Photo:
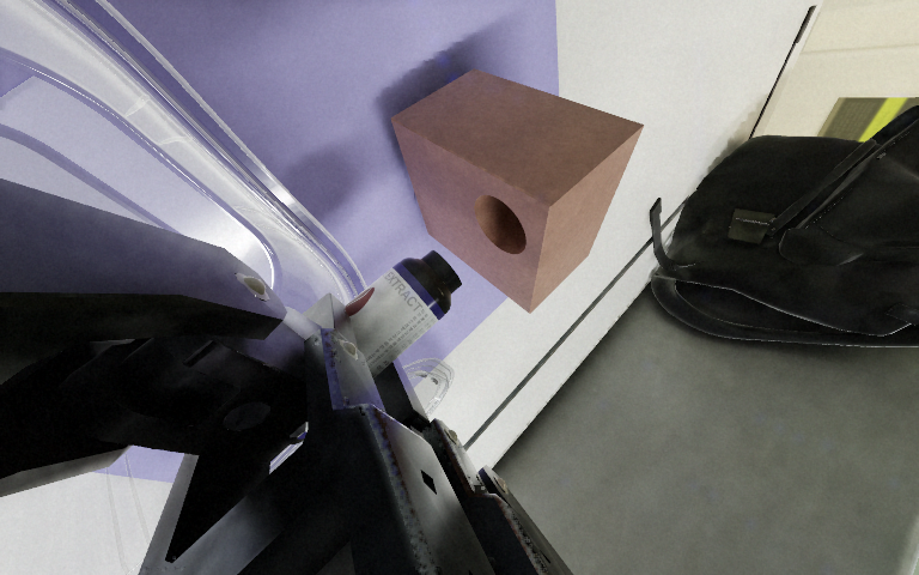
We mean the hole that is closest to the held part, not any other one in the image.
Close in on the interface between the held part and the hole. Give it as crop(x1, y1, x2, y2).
crop(260, 120, 550, 410)
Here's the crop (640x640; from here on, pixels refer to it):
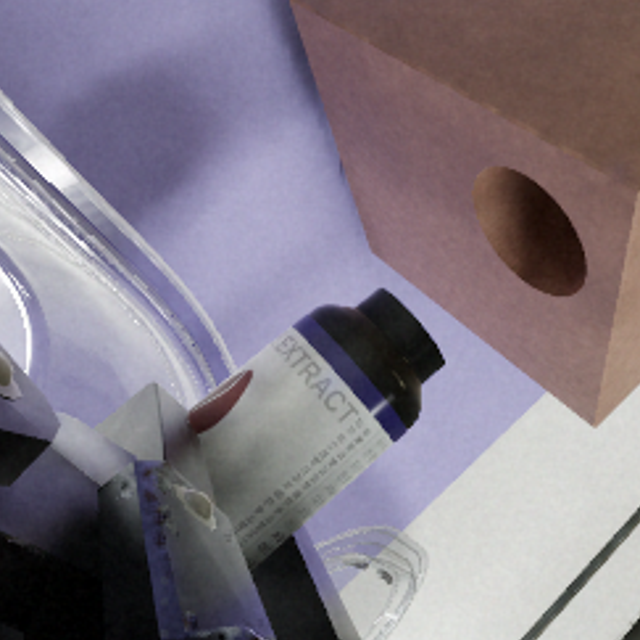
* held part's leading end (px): [411, 327]
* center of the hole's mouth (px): [526, 235]
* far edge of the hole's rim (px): [499, 257]
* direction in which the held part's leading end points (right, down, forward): [0.74, -0.65, 0.17]
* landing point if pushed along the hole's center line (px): [536, 222]
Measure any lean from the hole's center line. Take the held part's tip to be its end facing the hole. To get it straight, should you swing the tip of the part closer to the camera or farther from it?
farther
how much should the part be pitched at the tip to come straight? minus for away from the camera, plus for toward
-6°
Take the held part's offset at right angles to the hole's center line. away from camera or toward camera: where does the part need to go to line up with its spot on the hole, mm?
away from camera, 5.2 mm
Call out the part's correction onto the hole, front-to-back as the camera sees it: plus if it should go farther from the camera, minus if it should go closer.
+5.2 mm
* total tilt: 6°
